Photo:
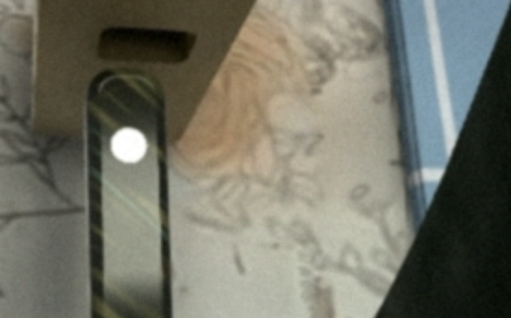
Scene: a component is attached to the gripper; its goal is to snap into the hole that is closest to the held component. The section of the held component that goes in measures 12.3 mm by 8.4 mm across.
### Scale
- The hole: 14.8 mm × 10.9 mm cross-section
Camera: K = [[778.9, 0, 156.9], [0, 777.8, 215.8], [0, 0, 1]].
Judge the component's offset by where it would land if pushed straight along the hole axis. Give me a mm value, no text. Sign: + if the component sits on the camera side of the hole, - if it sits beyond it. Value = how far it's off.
-2.6

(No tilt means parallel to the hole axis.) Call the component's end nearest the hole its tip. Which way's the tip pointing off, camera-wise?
Toward the camera.

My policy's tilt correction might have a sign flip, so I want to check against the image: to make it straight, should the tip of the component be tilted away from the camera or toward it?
The tip should be tilted away from the camera.

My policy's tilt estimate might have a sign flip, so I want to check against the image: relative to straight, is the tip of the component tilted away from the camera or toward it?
The tip is tilted toward the camera.

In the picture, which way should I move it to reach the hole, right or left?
right

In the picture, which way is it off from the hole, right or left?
left
